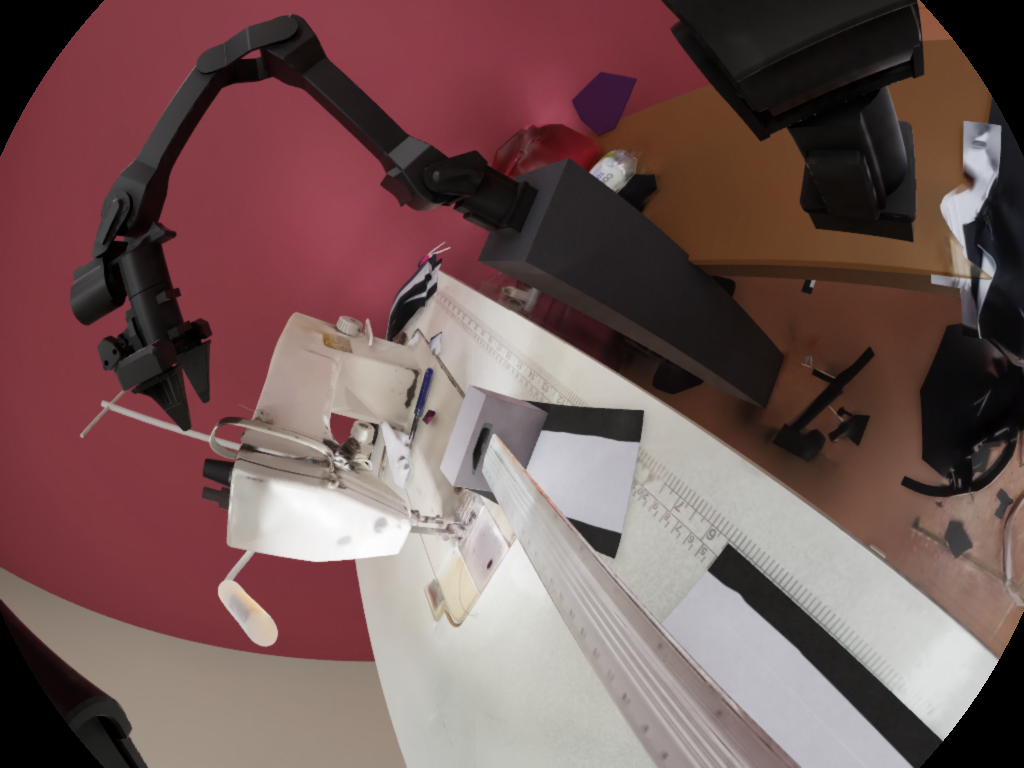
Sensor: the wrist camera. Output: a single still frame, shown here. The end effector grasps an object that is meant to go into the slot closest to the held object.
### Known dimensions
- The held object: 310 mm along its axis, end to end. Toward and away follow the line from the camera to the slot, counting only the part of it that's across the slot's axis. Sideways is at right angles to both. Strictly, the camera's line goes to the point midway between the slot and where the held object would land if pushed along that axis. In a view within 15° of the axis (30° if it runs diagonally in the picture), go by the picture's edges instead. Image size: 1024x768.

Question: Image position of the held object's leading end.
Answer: (487, 452)
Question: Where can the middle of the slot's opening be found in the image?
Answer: (478, 448)
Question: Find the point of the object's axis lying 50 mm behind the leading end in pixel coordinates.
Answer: (504, 478)
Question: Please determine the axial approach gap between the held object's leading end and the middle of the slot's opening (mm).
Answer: 12.1 mm
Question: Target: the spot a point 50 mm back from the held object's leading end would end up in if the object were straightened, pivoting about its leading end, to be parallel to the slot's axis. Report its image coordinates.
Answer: (522, 484)
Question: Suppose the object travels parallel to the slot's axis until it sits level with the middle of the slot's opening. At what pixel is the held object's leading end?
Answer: (480, 446)
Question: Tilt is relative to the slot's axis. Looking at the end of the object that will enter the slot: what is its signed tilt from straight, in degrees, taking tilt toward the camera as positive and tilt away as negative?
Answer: -14°
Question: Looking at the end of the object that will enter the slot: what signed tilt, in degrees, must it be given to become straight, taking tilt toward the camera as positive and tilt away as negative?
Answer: 14°
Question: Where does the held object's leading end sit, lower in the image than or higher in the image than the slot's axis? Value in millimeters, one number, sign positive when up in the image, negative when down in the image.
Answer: 2.4
